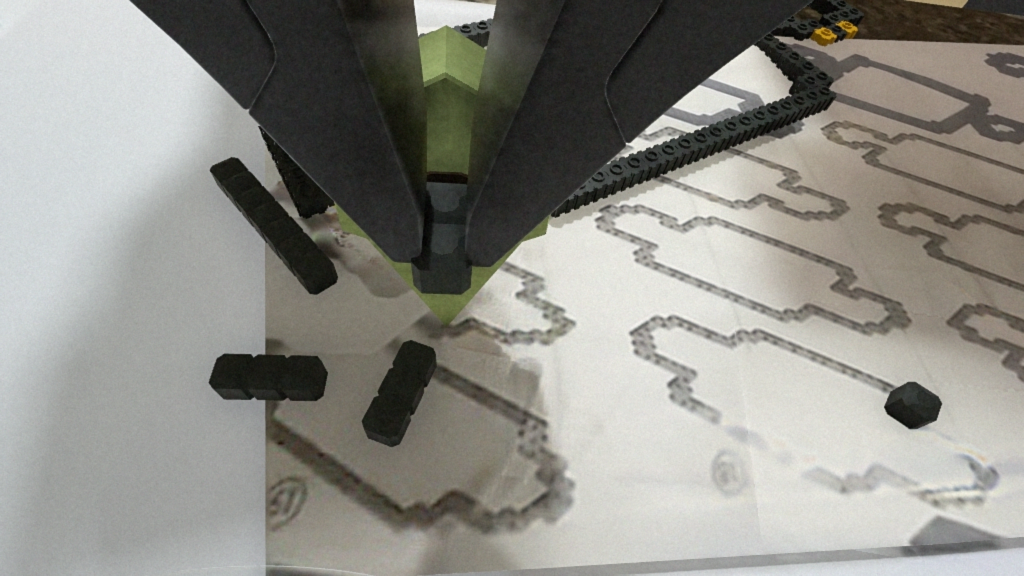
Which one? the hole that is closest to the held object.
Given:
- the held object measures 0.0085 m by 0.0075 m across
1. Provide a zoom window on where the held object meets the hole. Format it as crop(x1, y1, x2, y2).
crop(300, 30, 580, 310)
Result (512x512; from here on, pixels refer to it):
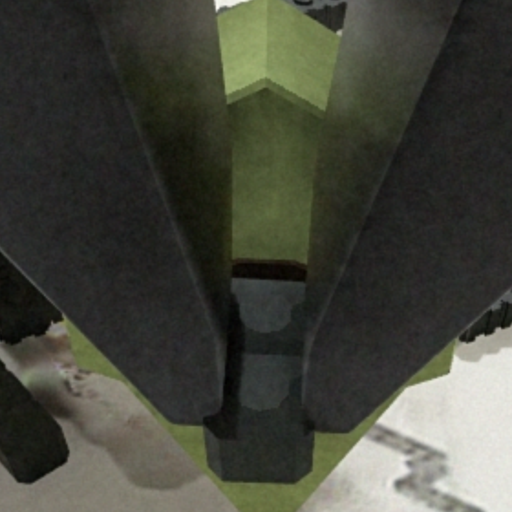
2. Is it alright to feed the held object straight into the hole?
No. Tilt the held object's back end 4° nearer to the camera, pivoting on its leading end. Shift the held object 7 mm further from the camera. Then slide it straight in.
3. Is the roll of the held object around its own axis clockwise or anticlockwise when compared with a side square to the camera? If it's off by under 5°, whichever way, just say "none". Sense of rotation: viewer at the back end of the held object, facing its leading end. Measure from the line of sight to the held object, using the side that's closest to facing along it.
none
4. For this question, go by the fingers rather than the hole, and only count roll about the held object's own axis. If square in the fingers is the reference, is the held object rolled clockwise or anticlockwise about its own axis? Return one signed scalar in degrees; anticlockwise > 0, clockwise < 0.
2
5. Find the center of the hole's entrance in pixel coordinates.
(266, 295)
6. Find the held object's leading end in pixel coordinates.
(267, 302)
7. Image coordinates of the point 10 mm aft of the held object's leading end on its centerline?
(262, 398)
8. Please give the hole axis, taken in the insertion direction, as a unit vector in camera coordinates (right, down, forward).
[-0.06, -0.83, 0.55]
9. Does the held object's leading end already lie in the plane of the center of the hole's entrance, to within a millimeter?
no
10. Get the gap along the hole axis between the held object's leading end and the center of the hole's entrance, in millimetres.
8
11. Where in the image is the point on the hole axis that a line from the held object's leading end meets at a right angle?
(265, 358)
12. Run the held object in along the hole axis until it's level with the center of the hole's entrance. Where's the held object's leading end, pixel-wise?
(269, 237)
